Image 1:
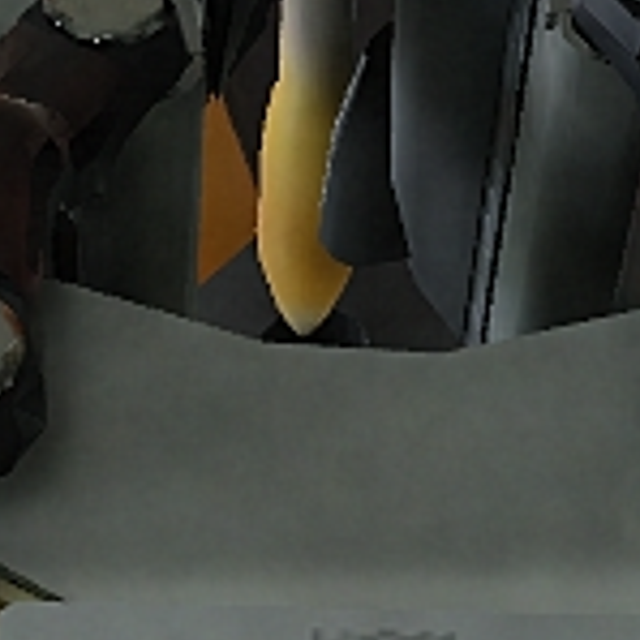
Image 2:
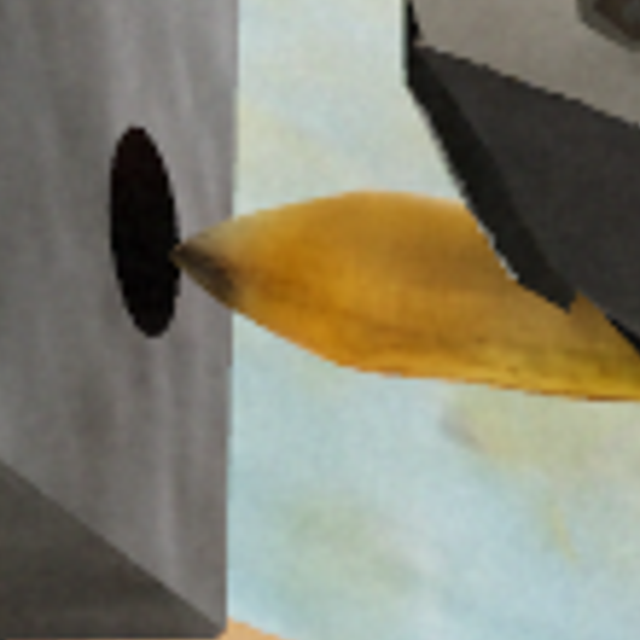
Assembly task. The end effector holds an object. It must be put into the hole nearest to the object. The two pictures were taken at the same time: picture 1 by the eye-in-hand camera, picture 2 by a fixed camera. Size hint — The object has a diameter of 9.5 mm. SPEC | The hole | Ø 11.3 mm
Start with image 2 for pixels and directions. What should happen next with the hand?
Tilt the object's rear end 11.9° toward the top of the picture and 6.7° further from the camera, pivoting on its leading end. Shift the object 1.2 mm toward the top of the picture and 1.2 mm nearer to the camera. Then guide it straight in.
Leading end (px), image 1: (302, 336)
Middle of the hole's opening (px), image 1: (311, 353)
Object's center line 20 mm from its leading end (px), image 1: (311, 172)
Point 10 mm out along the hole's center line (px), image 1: (295, 286)
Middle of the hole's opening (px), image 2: (145, 231)
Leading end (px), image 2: (169, 252)
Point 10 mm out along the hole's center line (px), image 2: (325, 215)
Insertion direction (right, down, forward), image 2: [-0.91, 0.13, 0.39]
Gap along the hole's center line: 0.8 mm
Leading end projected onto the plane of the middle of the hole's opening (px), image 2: (154, 253)
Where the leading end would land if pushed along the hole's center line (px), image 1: (304, 341)
